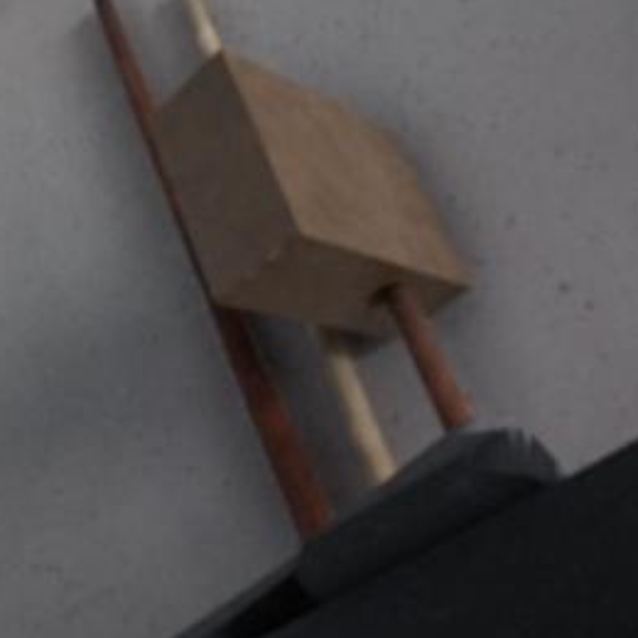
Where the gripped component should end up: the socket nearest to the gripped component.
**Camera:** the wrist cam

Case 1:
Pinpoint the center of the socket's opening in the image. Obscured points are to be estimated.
(385, 295)
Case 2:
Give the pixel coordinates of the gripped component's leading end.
(395, 291)
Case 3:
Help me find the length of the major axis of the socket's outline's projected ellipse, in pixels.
44
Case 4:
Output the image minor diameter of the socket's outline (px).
18
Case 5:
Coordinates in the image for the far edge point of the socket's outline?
(389, 303)
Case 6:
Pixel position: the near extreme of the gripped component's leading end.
(393, 285)
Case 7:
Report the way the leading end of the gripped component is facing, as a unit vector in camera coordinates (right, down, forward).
[-0.40, -0.89, 0.24]
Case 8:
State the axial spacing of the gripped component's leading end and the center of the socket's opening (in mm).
0.8
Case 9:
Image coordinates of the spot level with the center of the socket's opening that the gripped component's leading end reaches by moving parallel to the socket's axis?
(393, 287)
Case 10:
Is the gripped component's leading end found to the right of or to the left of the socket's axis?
right
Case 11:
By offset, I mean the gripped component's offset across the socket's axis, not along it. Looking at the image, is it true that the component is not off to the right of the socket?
No
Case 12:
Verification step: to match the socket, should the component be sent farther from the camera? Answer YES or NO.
YES
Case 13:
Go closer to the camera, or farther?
Farther.
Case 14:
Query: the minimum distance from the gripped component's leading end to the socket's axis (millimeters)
2.5
